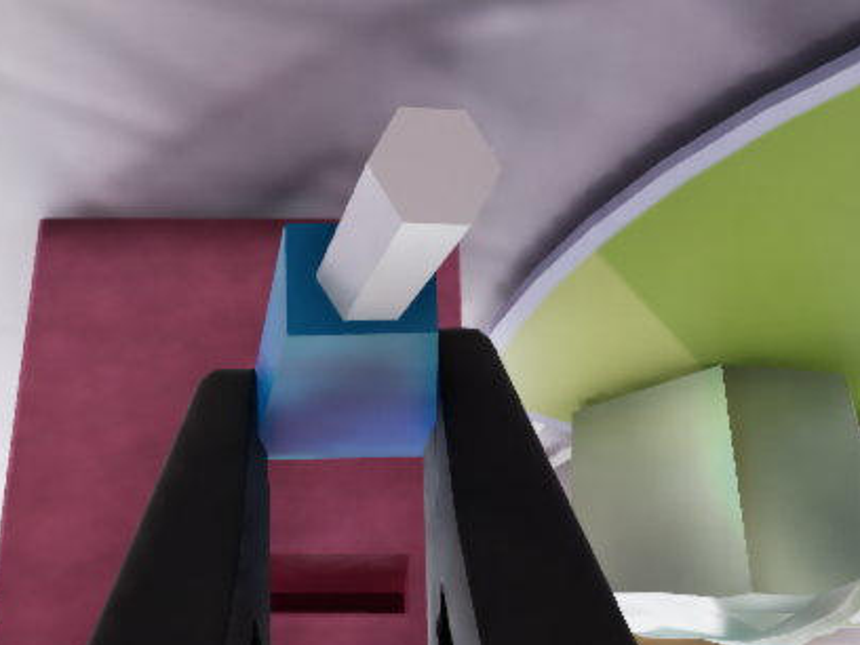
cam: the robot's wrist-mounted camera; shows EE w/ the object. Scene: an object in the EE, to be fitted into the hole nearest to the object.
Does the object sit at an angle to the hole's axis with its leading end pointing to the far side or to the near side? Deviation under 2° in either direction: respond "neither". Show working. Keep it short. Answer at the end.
If it were straight, the object would be seen about 23° from end-on
It's seen about 9° from end-on
Its back end leans 23 - 9 = 14° to the near side, so its leading end points to the far side
=> far side

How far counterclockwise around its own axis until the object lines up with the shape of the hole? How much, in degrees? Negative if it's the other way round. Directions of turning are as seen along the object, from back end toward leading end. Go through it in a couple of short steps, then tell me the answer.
Across its leading end, its midline runs from (250, 427) to (432, 425)
Matched to the hole, that would run from (250, 425) to (432, 428)
So it's rolled about 1° counterclockwise
=> -1

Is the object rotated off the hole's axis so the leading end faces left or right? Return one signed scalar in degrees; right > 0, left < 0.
-2

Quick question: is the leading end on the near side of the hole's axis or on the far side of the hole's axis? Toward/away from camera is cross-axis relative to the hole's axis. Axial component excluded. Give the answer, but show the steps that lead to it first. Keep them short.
Leading end at (341, 426), hole at (333, 582)
Gap along the axis ≈ 30.5 mm
Pushed straight in, it lands at (348, 549)
Its miss has a component of 32.4 px to the far side
Scale that way ≈ 10.07 px/mm
Offset = 32.4 / 10.07 = 3.2 mm
=> far side

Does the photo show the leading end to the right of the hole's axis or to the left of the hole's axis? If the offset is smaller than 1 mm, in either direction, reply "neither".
right

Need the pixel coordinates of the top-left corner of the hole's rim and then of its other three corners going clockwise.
(259, 553), (408, 553), (409, 613), (257, 612)

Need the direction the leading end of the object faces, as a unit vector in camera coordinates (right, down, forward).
[-0.04, 0.17, 0.98]

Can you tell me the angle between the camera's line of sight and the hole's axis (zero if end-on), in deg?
16

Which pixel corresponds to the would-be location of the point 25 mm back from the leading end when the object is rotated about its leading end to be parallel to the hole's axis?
(332, 250)

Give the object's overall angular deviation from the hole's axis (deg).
14
